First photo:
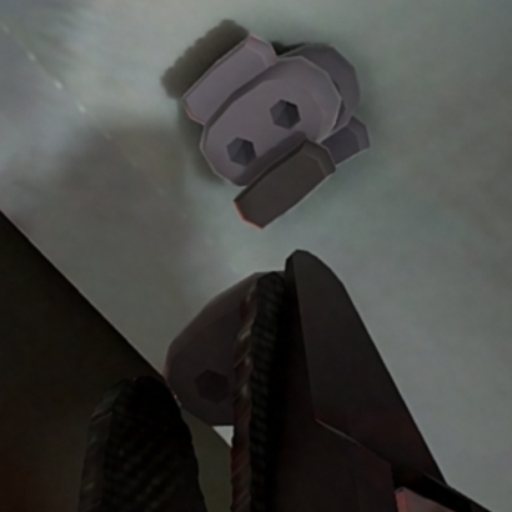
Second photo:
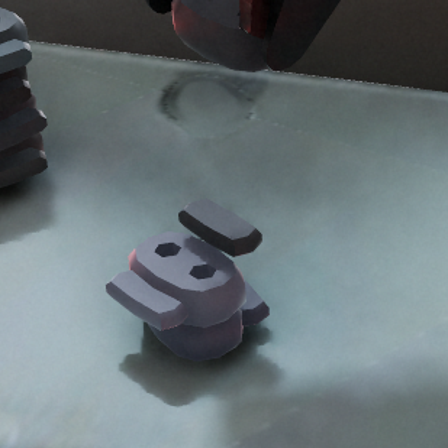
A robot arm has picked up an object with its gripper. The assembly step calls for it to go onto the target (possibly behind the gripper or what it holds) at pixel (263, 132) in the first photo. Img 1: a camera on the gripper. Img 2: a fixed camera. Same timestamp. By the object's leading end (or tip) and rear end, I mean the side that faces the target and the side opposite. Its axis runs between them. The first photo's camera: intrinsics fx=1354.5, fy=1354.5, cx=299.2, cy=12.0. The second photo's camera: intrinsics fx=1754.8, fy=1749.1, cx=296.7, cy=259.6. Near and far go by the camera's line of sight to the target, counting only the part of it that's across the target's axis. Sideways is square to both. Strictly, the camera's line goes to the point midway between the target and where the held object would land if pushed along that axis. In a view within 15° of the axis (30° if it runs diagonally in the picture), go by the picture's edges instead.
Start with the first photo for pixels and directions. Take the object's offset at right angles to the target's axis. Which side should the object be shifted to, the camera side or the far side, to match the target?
The camera side, 4 mm.
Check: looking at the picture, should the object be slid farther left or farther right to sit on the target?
Farther left
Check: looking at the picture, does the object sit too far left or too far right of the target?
Too far right
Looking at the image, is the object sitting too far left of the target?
No
